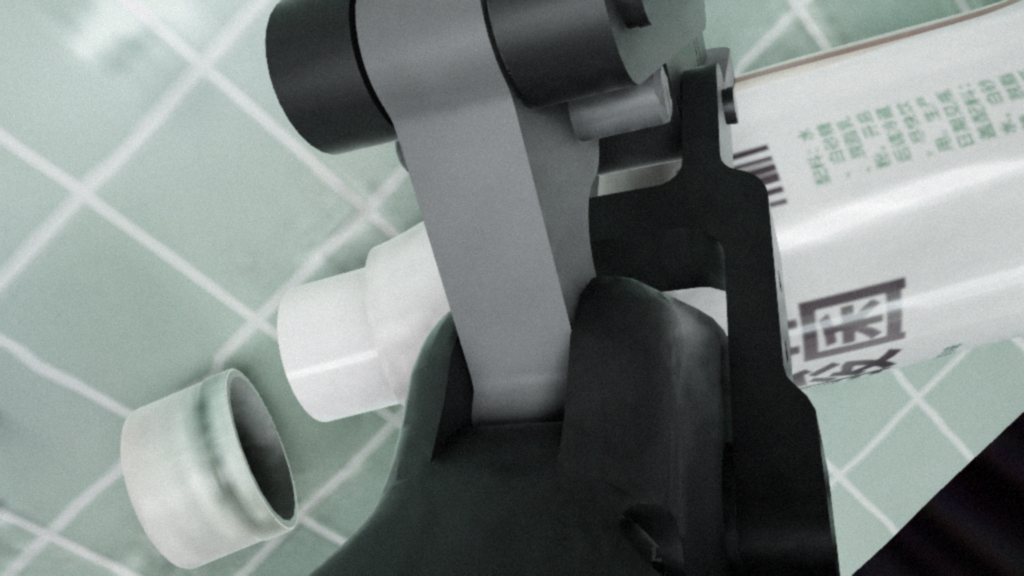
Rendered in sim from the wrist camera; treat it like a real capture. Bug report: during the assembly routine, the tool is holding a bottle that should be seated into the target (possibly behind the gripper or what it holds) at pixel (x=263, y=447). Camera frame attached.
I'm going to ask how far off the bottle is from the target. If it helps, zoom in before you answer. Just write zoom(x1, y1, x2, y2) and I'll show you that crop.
zoom(50, 36, 590, 576)
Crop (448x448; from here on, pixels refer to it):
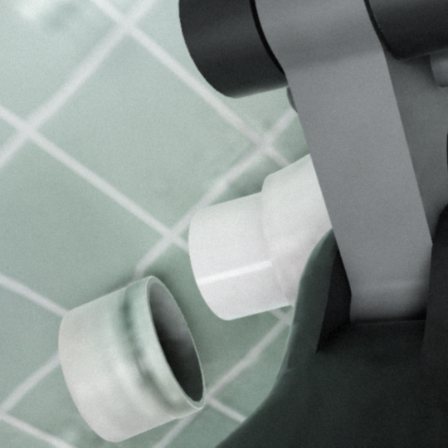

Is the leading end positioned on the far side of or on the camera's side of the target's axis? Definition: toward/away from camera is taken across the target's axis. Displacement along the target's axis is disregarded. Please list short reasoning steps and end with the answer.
Leading end at (217, 263), target at (177, 341)
Gap along the axis ≈ 17.9 mm
Pushed straight in, it lands at (151, 290)
Its miss has a component of 4.9 px towards the camera
Scale that way ≈ 0.95 px/mm
Offset = 4.9 / 0.95 = 5.2 mm
Final answer: camera's side

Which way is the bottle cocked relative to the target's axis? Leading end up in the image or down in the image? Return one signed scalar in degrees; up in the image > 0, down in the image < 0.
7

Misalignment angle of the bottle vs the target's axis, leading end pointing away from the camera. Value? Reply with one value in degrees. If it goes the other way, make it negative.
16
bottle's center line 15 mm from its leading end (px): (271, 249)
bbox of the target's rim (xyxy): [149, 282, 203, 402]
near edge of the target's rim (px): (162, 350)
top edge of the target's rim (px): (154, 282)
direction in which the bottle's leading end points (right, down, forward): [-0.96, 0.26, 0.14]
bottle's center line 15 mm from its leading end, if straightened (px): (271, 242)
